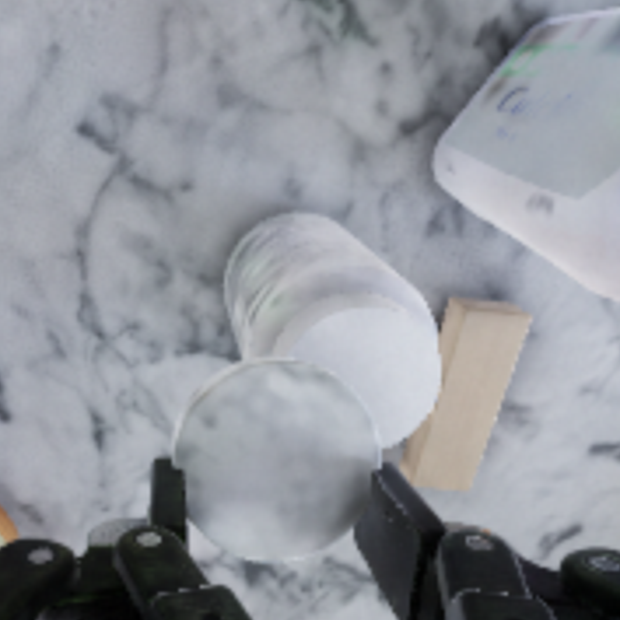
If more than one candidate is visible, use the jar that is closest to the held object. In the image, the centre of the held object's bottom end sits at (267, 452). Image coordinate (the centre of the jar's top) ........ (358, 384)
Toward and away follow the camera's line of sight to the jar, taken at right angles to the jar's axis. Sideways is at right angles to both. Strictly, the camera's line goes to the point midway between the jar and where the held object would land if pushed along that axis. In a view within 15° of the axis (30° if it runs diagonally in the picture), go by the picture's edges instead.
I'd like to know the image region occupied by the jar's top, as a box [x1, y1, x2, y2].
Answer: [276, 306, 442, 455]
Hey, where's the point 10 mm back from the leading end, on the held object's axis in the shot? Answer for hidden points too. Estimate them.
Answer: (275, 460)
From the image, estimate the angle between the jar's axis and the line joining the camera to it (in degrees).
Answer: 28
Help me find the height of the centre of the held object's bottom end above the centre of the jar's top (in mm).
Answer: 13.8
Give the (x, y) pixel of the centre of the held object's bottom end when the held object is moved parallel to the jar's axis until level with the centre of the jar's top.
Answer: (259, 426)
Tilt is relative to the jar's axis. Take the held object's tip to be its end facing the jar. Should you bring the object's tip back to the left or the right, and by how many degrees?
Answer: The right, 9°
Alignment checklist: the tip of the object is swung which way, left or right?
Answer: left
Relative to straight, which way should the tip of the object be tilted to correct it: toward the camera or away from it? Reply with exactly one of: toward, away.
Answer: toward
